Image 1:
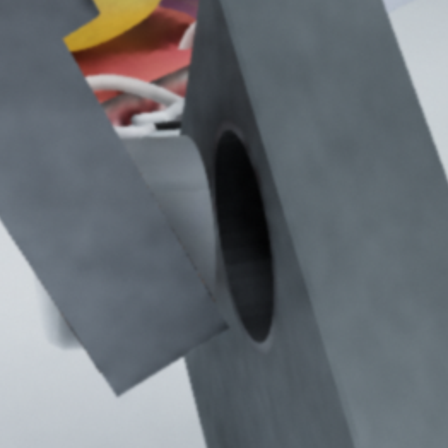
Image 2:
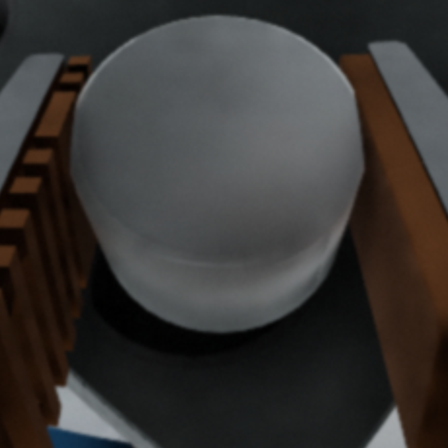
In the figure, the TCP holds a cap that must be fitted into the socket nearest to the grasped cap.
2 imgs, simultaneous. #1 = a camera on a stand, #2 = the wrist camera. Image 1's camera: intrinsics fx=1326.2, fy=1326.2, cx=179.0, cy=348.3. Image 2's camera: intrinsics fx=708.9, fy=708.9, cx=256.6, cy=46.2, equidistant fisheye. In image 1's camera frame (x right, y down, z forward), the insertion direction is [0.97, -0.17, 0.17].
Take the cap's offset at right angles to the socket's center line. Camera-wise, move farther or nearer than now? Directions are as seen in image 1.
Nearer
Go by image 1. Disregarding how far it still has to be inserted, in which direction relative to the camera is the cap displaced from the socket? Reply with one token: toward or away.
away
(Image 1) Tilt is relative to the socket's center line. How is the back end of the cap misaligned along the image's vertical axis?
Tilted up
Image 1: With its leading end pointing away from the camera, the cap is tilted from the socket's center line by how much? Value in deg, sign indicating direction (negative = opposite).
3
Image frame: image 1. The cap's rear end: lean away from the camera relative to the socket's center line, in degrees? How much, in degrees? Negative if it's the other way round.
-3
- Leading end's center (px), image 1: (189, 238)
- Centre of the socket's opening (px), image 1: (242, 237)
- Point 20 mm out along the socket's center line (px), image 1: (85, 262)
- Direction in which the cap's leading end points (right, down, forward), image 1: [0.97, -0.08, 0.22]
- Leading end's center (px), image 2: (220, 215)
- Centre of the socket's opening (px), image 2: (192, 244)
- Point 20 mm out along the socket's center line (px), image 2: (183, 141)
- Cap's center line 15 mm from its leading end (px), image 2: (217, 145)
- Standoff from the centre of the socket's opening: 0.62 cm
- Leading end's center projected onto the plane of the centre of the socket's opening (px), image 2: (221, 242)
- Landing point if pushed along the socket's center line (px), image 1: (235, 231)
